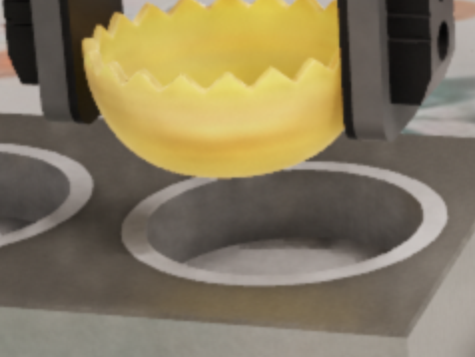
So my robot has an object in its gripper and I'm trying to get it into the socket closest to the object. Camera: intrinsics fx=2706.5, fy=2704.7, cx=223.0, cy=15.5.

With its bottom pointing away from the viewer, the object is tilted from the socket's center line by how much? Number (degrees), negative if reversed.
-1

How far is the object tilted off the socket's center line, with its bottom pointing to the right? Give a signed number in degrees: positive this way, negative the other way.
0

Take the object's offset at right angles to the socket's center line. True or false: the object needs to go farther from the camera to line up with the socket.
True

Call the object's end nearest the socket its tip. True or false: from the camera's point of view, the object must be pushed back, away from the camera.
True

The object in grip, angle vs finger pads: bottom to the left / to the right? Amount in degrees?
0°

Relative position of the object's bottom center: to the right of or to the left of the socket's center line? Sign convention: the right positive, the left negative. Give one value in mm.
-7

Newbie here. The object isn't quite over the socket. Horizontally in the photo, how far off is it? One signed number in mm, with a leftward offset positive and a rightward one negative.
+7 mm

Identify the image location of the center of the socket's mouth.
(283, 220)

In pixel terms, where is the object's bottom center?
(235, 154)

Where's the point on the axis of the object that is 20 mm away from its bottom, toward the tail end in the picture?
(227, 38)

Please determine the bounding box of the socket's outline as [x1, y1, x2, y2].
[144, 169, 422, 275]

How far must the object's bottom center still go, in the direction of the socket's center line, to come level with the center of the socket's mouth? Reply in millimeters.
15 mm

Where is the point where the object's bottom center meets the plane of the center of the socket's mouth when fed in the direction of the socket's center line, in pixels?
(241, 238)

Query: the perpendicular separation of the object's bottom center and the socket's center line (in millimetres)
10 mm
